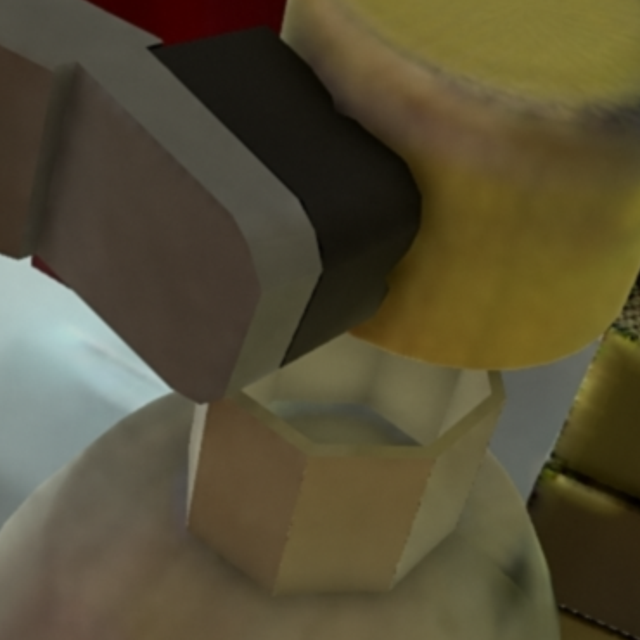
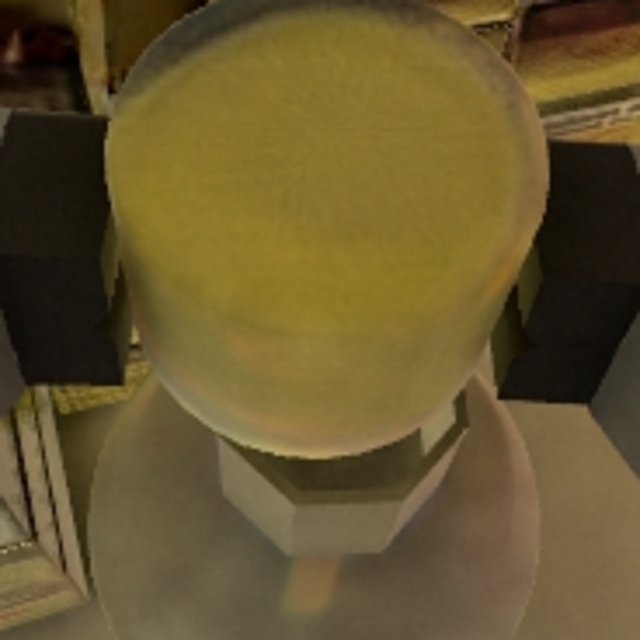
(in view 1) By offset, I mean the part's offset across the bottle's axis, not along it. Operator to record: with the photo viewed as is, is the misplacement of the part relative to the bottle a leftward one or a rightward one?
Rightward

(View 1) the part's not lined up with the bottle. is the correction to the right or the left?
to the left

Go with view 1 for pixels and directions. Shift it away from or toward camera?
Toward
